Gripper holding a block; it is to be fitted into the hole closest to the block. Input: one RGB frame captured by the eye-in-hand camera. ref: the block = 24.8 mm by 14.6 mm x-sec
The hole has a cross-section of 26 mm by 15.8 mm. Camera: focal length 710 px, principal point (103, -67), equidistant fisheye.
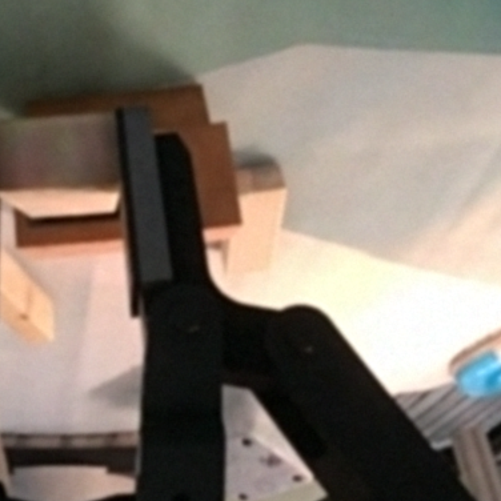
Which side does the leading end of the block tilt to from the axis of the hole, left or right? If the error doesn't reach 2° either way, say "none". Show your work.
Leading end at (70, 190)
50 mm back along its center line: (60, 168)
If it were straight, that would be at (50, 148)
The difference has a component of 10.5 px right
At about 4.41 px/mm, that's 10.5 / 4.41 = 2.4 mm
Its rear end leans asin(2.4 / 50) = 3° that way, so its leading end points left
=> Left
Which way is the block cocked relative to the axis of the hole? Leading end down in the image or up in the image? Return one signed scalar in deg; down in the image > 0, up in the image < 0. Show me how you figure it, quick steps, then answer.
Leading end at (70, 190)
50 mm back along its center line: (60, 168)
If it were straight, that would be at (50, 148)
The difference has a component of 20.2 px down in the image
At about 4.25 px/mm, that's 20.2 / 4.25 = 4.8 mm
Its rear end leans asin(4.8 / 50) = 6° that way, so its leading end points up in the image
=> -6
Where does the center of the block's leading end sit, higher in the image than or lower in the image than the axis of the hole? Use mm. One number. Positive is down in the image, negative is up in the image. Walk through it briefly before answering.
Leading end at (70, 190), hole at (75, 195)
Gap along the axis ≈ 9.1 mm
Pushed straight in, it lands at (73, 195)
Its miss has a component of 0.8 px down in the image
Scale that way ≈ 3.16 px/mm
Offset = 0.8 / 3.16 = 0.3 mm
=> 0.3
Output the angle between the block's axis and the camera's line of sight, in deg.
6°
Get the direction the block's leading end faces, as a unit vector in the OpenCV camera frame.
[0.00, 0.44, 0.90]
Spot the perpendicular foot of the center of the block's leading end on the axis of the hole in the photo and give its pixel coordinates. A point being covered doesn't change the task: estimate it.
(72, 189)
